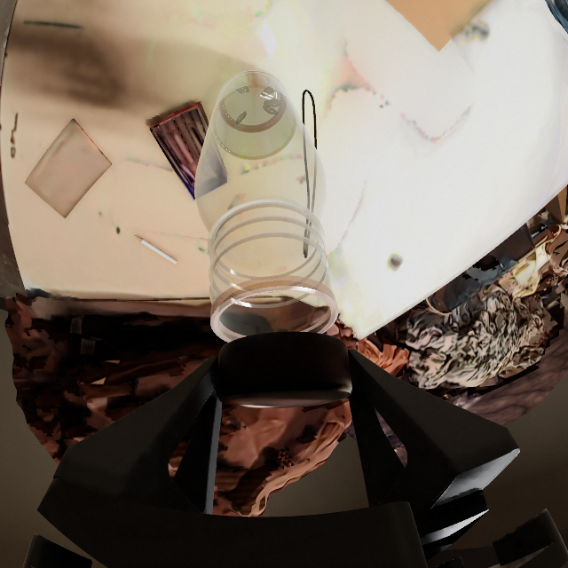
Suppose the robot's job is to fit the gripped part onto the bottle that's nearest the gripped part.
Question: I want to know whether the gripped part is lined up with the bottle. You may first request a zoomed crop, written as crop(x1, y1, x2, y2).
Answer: crop(130, 250, 350, 470)
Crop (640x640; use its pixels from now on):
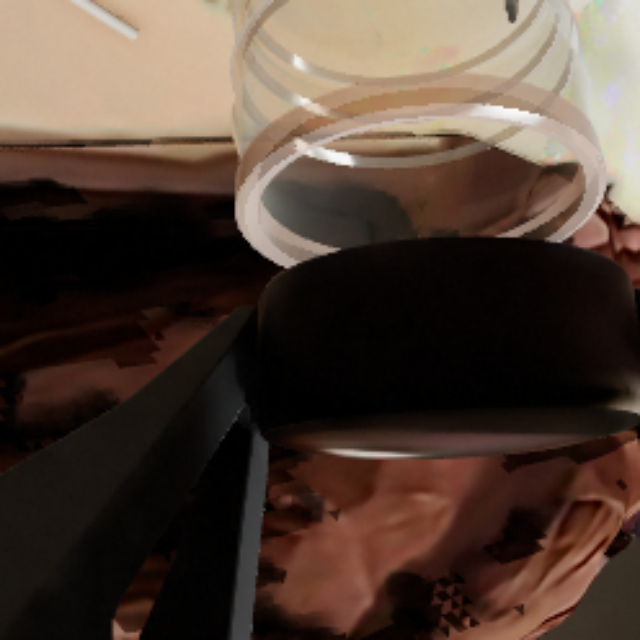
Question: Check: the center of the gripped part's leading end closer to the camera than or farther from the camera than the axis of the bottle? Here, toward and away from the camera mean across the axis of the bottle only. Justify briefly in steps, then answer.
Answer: Leading end at (446, 302), bottle at (423, 217)
Gap along the axis ≈ 3.6 mm
Pushed straight on, it lands at (443, 280)
Its miss has a component of 65.0 px farther from the camera
Scale that way ≈ 3.07 px/mm
Offset = 65.0 / 3.07 = 21.2 mm
Answer: Farther
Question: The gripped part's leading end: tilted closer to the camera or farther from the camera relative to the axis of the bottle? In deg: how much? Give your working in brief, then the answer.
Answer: Leading end at (446, 302)
20 mm back along its center line: (453, 438)
If it were straight, that would be at (463, 436)
The difference has a component of 2.0 px farther from the camera
At about 1.4 px/mm, that's 2.0 / 1.4 = 1.4 mm
Its back end leans asin(1.4 / 20) = 4° that way, so its leading end points closer to the camera
Answer: 4 degrees closer
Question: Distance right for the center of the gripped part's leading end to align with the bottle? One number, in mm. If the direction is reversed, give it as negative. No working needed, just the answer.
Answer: -1.6
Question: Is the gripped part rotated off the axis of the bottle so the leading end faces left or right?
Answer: Right
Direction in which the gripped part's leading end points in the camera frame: [-0.05, -0.85, 0.52]
